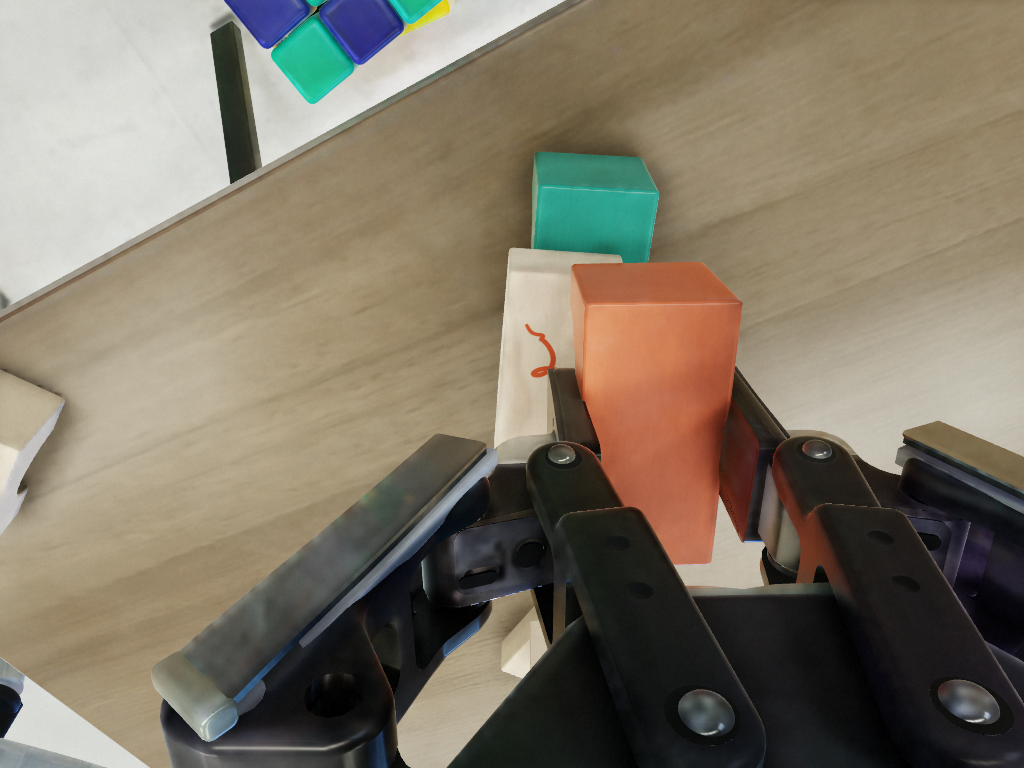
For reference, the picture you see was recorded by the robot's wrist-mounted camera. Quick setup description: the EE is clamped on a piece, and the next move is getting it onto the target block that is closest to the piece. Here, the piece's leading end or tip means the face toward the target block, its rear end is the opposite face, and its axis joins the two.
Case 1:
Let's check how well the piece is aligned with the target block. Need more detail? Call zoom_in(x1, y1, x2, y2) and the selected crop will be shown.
zoom_in(390, 100, 850, 560)
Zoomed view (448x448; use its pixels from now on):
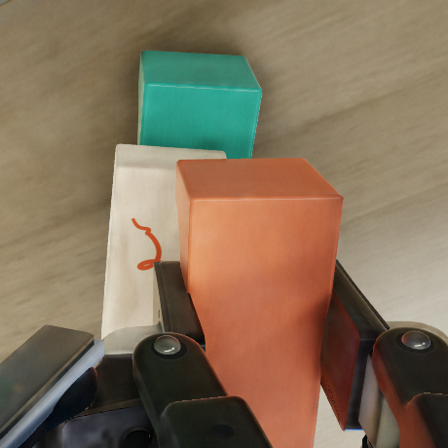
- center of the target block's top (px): (161, 275)
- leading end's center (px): (233, 278)
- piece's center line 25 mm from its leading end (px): (253, 325)
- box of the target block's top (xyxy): [99, 165, 234, 366]
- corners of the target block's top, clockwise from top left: (114, 165), (234, 173), (200, 366), (99, 361)
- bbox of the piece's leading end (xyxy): [170, 156, 305, 384]
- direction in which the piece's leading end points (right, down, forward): [-0.02, -0.40, 0.92]
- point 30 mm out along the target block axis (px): (168, 346)
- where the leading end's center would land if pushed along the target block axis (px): (227, 251)
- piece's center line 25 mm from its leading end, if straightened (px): (249, 341)
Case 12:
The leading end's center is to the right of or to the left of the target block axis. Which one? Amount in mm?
right, 18 mm
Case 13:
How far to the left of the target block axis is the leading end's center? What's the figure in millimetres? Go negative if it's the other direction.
-18
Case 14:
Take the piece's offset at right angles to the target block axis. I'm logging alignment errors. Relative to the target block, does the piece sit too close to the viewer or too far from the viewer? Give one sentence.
It sits too close to the viewer.
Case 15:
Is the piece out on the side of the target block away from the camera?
No
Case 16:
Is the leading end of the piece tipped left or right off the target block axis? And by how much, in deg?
left, 3°
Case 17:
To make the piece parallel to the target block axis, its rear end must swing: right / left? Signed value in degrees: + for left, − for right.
3
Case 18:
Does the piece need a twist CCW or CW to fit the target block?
It needs a 5° twist CW.
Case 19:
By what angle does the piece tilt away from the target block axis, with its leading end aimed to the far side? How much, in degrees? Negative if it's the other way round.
9
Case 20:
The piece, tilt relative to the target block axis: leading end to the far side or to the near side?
far side
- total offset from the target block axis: 18 mm
